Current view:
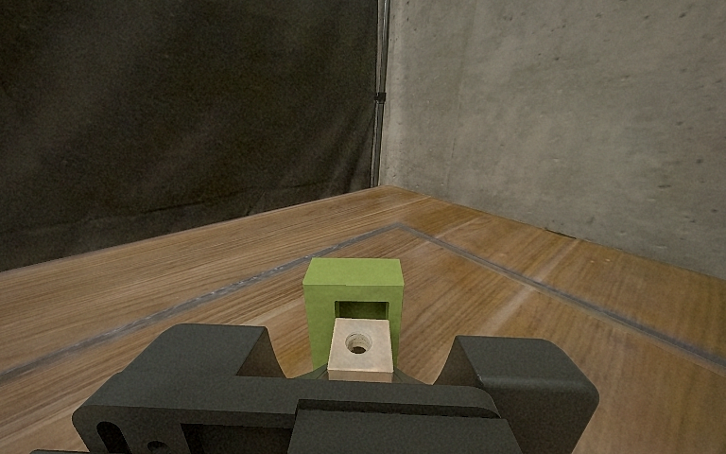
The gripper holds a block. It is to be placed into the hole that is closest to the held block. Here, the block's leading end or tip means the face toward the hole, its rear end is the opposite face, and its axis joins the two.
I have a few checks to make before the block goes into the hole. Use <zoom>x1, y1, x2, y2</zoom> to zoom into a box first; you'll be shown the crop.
<zoom>290, 260, 430, 400</zoom>
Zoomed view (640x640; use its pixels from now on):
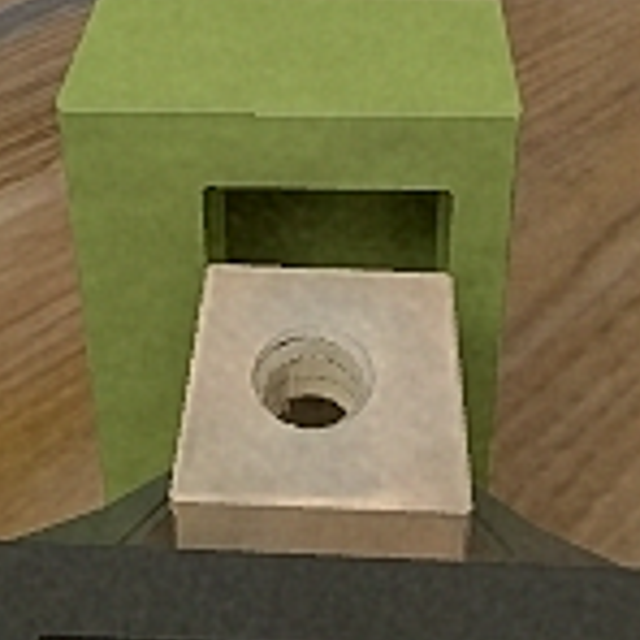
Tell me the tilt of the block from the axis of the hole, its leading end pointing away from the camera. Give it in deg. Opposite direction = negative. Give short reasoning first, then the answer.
If it were straight, the block would be seen about 52° from end-on
It's seen about 53° from end-on
Its rear end leans 53 - 52 = 1° farther from the camera, so its leading end points closer to the camera
=> -1
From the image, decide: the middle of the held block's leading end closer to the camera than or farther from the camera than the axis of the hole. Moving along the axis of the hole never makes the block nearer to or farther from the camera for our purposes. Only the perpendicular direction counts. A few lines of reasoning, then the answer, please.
Leading end at (323, 438), hole at (327, 371)
Gap along the axis ≈ 5.7 mm
Pushed straight in, it lands at (325, 400)
Its miss has a component of 29.3 px farther from the camera
Scale that way ≈ 5.27 px/mm
Offset = 29.3 / 5.27 = 5.6 mm
=> farther
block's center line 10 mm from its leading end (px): (321, 510)
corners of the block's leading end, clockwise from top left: (207, 260), (451, 270), (421, 587), (216, 578)
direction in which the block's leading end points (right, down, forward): [0.02, -0.43, 0.90]
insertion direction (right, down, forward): [0.03, -0.41, 0.91]
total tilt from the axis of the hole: 1°
